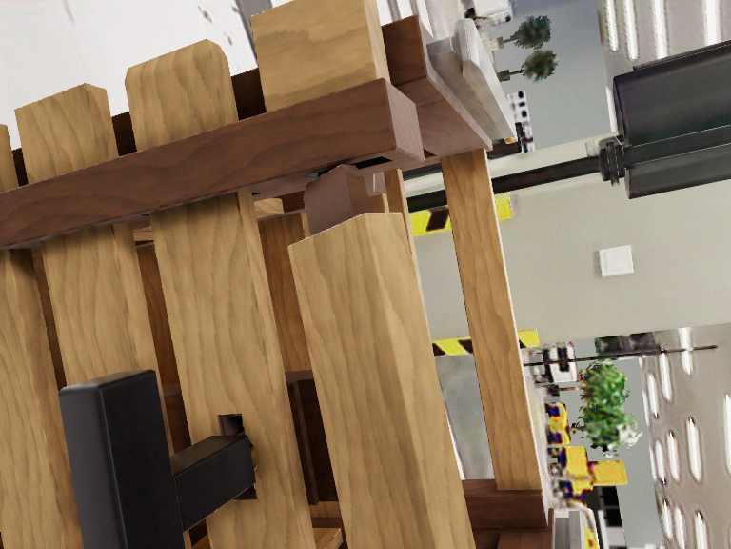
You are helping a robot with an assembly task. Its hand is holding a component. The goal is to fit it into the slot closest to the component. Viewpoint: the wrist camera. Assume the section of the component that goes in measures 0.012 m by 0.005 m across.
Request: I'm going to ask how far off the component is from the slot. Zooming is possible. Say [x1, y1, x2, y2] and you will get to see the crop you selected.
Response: [200, 90, 500, 390]
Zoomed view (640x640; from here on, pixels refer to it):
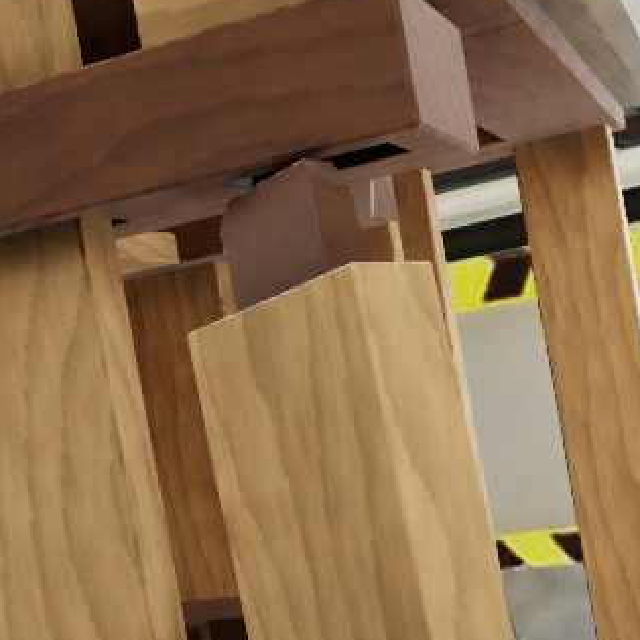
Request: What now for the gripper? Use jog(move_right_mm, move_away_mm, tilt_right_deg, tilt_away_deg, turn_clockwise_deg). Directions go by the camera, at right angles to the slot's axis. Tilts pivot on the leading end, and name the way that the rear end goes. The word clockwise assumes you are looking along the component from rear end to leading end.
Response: jog(3.3, 3.4, -2, 6, 26)
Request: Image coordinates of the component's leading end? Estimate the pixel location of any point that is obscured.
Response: (277, 180)
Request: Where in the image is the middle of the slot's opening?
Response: (315, 168)
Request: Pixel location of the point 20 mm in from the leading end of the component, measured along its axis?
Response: (327, 414)
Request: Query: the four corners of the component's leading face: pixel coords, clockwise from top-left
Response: (217, 202), (300, 155), (341, 157), (257, 203)
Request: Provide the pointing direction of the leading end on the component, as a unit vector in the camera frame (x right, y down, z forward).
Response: [-0.21, -0.97, 0.09]
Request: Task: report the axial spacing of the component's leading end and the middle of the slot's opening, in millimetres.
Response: 1.0
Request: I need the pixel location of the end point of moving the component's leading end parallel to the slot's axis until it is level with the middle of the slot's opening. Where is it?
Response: (275, 168)
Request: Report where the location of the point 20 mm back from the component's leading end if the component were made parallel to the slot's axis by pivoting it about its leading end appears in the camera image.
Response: (319, 416)
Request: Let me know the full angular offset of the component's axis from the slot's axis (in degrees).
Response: 7
